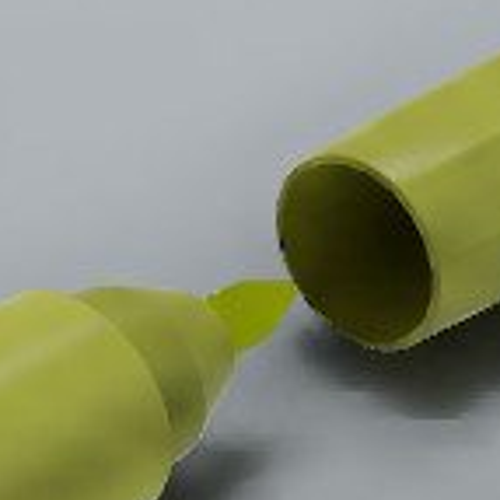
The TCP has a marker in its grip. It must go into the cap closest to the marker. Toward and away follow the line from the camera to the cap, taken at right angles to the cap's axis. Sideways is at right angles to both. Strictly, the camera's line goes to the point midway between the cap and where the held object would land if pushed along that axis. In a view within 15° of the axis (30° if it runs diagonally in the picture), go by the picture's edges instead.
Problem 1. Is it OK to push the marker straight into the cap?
Yes. It's lined up and straight, so guide it straight in.
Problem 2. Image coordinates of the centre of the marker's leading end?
[278, 294]
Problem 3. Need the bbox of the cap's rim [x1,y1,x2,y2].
[281, 163, 431, 343]
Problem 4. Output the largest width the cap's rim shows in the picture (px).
196 px
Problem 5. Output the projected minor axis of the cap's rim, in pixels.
131 px
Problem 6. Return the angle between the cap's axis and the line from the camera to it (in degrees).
52°
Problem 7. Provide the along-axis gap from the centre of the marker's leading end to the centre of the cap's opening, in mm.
6.8 mm
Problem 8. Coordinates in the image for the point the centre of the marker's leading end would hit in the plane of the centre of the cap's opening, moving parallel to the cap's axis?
[349, 254]
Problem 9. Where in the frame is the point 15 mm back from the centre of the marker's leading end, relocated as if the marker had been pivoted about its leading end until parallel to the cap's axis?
[92, 396]
